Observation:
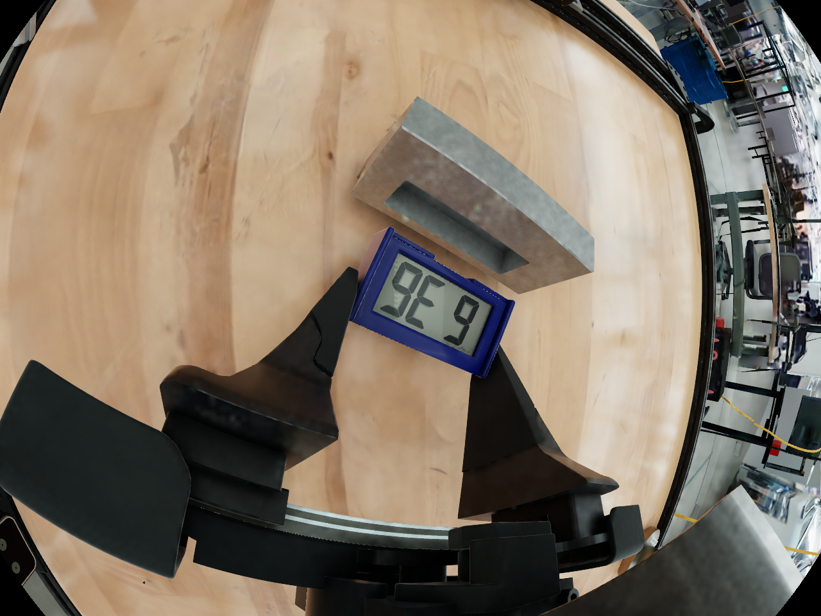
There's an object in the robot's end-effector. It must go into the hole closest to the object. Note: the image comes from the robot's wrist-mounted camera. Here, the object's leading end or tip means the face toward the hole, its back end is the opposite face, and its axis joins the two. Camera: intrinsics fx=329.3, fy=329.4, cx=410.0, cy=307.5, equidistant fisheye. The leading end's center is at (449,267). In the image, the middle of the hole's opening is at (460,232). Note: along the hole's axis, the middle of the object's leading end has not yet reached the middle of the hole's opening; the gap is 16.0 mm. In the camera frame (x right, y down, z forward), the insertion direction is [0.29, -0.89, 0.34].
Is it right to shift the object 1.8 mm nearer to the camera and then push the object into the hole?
No. Tilt the object's back end 7° to the right and 13° nearer to the camera, pivoting on its leading end. Then make that move, and slide it straight in.
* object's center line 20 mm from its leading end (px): (429,314)
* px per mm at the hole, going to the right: 2.5
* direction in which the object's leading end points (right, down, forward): [0.40, -0.91, 0.11]
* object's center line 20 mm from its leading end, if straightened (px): (436,314)
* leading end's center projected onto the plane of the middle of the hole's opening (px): (458,235)
